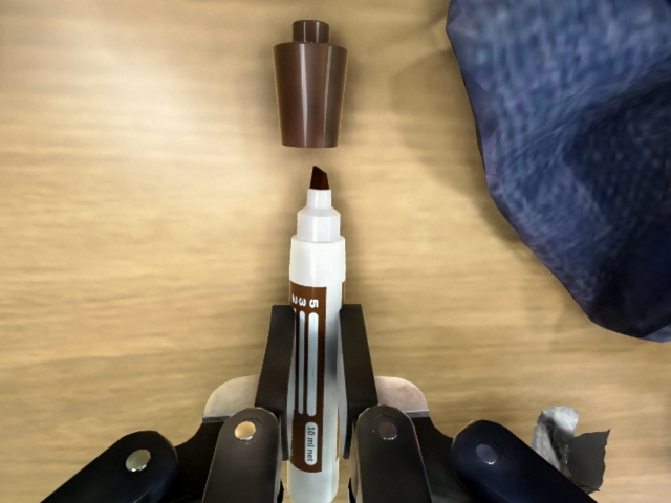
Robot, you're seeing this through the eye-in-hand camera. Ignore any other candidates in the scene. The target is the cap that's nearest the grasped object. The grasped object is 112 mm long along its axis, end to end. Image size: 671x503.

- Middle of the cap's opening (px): [309, 145]
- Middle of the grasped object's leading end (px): [318, 166]
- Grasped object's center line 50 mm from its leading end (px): [315, 327]
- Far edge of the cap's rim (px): [310, 143]
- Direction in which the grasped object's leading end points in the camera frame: [0.03, -0.97, -0.25]
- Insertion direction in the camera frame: [0.03, -0.94, -0.35]
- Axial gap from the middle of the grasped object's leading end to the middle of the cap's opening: 5.7 mm
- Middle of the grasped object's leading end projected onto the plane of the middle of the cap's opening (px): [319, 145]
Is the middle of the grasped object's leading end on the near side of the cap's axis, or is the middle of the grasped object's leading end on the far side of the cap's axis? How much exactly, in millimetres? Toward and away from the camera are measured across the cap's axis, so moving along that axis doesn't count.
Unclear from this view: somewhere between 8.0 mm to the near side and 7.0 mm to the far side. A closer look or another angle would help.
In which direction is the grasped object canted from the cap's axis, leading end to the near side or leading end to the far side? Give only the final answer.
Far side
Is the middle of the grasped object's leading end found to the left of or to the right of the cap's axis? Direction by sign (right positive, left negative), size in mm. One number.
2.5
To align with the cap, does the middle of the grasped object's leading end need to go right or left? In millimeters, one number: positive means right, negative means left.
-2.5
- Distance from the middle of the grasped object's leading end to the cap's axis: 3.6 mm
